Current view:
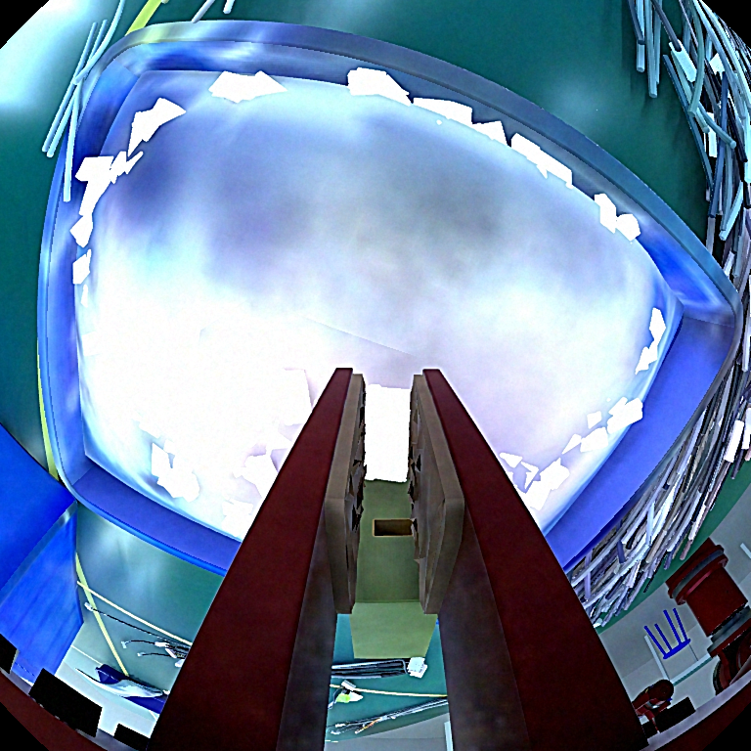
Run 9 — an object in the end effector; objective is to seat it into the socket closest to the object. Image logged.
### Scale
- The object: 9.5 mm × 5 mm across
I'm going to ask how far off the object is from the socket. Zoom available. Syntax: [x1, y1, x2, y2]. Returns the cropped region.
[240, 330, 520, 610]
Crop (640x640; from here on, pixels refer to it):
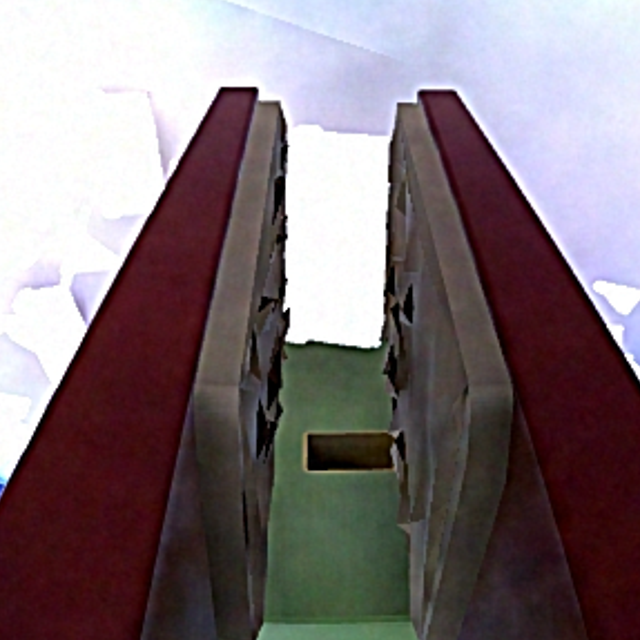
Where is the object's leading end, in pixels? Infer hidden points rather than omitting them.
(335, 337)
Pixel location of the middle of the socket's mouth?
(352, 451)
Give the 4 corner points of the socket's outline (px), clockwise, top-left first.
(307, 433), (394, 432), (399, 468), (306, 470)
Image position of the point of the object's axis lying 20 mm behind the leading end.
(340, 138)
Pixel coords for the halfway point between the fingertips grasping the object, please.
(335, 211)
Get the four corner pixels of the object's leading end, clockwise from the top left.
(296, 320), (388, 332), (377, 355), (281, 341)
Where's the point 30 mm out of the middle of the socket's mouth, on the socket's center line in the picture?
(362, 234)
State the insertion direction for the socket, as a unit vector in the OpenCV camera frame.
[0.00, 0.93, 0.37]
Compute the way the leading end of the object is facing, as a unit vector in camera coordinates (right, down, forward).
[-0.01, 0.98, 0.18]
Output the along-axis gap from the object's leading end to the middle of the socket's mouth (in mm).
20.0 mm
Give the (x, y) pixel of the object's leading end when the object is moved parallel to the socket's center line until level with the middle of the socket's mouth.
(331, 470)
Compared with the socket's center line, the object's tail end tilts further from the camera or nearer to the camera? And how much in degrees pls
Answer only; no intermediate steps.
Further, 12 degrees
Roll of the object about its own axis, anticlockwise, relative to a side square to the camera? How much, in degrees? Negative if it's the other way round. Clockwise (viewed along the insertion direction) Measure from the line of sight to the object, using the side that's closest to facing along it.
-14
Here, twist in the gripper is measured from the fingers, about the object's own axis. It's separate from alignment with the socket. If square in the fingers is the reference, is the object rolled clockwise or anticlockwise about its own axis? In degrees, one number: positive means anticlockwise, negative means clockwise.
-16
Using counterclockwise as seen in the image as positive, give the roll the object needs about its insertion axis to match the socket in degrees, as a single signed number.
17
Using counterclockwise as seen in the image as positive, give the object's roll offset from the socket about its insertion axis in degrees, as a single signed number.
-17
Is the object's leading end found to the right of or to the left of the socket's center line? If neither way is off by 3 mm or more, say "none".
none
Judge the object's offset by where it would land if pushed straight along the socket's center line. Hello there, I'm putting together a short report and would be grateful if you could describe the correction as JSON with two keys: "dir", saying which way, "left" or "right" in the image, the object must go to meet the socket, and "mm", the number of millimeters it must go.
{"dir": "right", "mm": 2.2}
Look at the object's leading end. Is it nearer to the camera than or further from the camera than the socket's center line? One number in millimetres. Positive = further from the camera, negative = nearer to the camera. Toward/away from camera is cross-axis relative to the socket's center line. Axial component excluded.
-3.2
